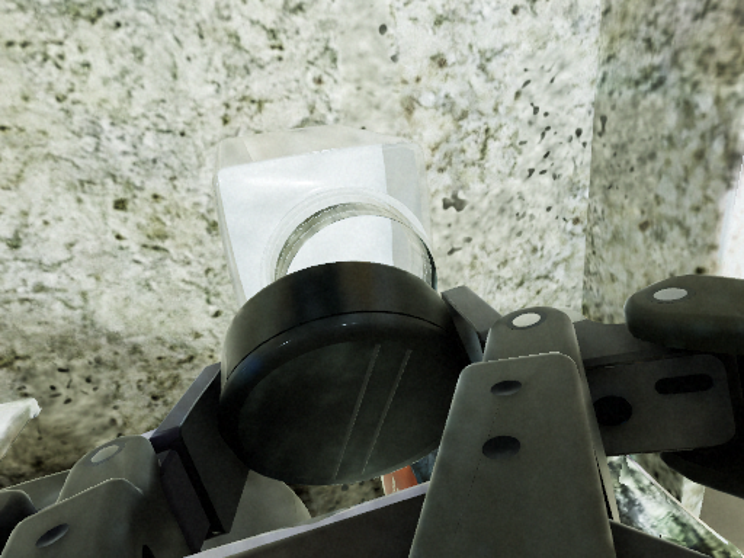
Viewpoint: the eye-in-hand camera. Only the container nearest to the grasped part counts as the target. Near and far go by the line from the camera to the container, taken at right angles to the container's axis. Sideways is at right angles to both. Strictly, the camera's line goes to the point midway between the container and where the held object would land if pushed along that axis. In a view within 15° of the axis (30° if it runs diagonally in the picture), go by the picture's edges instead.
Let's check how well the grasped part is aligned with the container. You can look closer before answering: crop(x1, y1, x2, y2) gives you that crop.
crop(120, 158, 520, 558)
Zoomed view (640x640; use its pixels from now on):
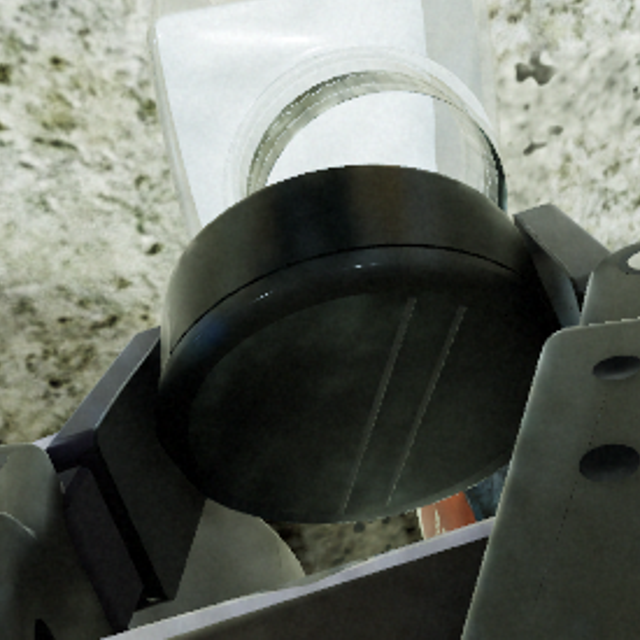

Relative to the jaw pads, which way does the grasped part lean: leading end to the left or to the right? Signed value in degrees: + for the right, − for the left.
0

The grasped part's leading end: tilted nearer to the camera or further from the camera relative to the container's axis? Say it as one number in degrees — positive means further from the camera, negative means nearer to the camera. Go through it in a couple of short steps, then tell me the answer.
Leading end at [352, 308]
10 mm back along its center line: [362, 360]
If it were straight, that would be at [368, 342]
The difference has a component of 14.8 px further from the camera
At about 6.03 px/mm, that's 14.8 / 6.03 = 2.5 mm
Its rear end leans asin(2.5 / 10) = 14° that way, so its leading end points nearer to the camera
Answer: -14

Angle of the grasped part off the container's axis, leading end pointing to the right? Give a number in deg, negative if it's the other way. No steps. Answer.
12

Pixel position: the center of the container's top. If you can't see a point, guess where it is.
[388, 217]

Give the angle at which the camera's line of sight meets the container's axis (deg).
26 deg

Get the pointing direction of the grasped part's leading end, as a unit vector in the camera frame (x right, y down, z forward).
[-0.18, -0.62, 0.76]

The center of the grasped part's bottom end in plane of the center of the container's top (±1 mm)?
No

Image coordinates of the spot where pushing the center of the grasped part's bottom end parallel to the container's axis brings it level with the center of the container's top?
[324, 247]
